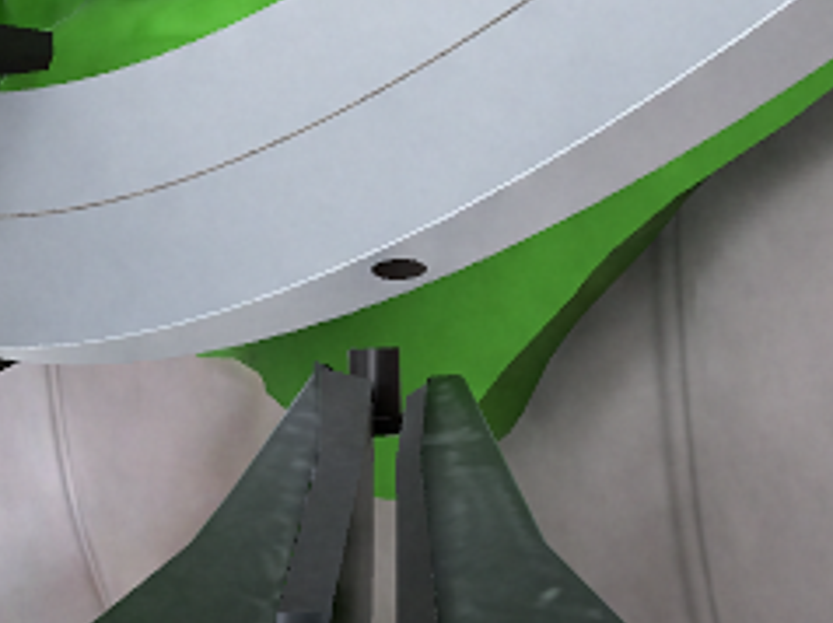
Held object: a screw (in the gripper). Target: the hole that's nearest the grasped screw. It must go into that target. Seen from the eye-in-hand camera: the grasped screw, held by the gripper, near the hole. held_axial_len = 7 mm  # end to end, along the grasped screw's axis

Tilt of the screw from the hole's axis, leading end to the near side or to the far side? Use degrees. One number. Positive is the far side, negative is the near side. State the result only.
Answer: -20.6

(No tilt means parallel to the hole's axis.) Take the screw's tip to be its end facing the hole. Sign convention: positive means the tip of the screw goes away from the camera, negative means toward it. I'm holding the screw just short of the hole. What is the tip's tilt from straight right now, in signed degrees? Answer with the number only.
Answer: -20.6

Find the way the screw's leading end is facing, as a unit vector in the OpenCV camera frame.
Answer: [-0.03, -1.00, 0.06]

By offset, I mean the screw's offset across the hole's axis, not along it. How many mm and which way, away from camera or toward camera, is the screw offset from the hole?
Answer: 5.3 mm away from the camera.

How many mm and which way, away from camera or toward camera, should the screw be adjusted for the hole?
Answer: 5.3 mm toward the camera.

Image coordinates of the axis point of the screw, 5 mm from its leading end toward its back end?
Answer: [375, 409]

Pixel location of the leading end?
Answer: [373, 348]

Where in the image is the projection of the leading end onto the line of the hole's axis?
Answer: [400, 324]

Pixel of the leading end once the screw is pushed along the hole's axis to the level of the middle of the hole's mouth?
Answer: [373, 294]
